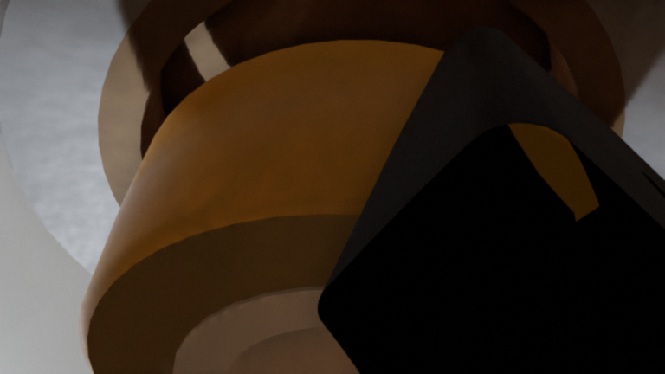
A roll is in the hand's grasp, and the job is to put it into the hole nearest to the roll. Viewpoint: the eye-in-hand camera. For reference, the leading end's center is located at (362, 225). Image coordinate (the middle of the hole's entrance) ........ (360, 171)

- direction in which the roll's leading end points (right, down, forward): [0.07, -0.69, 0.72]
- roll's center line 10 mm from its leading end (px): (357, 308)
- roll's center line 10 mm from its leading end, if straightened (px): (368, 308)
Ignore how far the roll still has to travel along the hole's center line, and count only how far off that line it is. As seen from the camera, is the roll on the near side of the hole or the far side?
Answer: far
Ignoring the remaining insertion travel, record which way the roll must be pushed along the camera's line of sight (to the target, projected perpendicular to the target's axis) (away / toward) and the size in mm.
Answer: Toward, 2.1 mm
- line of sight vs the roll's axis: 47°
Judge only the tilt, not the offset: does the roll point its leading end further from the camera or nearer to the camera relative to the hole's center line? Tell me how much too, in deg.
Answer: 0°
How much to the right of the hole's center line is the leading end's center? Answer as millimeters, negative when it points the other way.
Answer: -0.3
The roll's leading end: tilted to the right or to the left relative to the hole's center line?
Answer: right
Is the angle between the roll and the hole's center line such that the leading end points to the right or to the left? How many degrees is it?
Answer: right, 6°
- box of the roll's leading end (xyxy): [144, 31, 592, 345]
